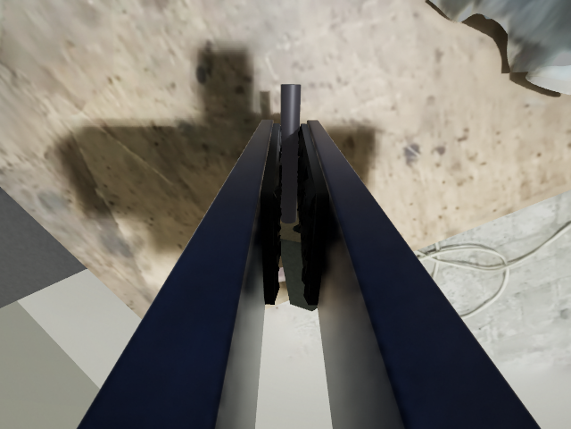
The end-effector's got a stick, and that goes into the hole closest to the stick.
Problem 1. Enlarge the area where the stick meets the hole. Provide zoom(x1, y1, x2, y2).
zoom(210, 130, 350, 270)
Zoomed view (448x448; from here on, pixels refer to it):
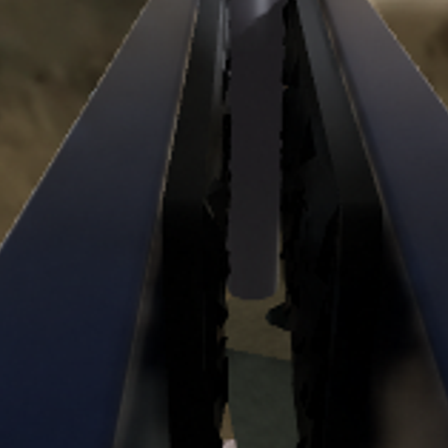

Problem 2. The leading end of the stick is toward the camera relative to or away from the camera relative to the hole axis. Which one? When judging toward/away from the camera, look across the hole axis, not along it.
toward

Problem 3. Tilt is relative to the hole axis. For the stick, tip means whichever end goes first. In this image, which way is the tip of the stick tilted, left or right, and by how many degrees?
Left, 8.8 degrees
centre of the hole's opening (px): x=291, y=314
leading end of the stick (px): x=252, y=287
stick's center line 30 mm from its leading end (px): x=256, y=24
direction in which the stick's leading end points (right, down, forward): [-0.01, 0.88, 0.47]
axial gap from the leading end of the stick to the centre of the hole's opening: 6.6 mm
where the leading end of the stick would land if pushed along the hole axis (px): x=259, y=335
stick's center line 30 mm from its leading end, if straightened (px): x=210, y=26
